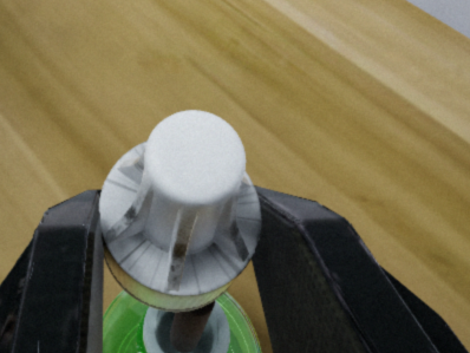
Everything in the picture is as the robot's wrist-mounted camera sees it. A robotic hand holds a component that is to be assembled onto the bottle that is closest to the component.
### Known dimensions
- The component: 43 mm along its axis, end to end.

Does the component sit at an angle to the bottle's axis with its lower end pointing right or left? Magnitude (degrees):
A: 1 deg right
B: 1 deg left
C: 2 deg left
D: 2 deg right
C

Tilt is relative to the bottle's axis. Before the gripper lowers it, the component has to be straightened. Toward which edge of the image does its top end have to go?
Left

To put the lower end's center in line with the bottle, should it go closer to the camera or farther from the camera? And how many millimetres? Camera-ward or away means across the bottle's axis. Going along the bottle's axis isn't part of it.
closer, 8.0 mm

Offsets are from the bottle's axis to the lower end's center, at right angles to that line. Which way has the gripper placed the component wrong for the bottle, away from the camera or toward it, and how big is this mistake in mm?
Away from the camera, 8.0 mm.

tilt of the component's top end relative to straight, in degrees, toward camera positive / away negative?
+9°

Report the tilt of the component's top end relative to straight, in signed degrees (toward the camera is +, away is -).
+9°

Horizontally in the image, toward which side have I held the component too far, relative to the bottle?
The left.

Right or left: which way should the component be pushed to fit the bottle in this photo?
It should be pushed to the right.

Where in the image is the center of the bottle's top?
(197, 296)

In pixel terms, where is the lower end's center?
(172, 234)

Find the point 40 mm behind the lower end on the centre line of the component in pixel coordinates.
(194, 159)

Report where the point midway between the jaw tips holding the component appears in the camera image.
(171, 198)

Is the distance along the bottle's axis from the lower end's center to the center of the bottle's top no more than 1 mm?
no

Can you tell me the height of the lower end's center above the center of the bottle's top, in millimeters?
6.8 mm

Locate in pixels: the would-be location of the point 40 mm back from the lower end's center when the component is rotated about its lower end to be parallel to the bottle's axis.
(192, 118)

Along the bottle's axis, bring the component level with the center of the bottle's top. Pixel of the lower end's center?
(170, 247)

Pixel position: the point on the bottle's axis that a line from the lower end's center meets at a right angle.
(201, 285)
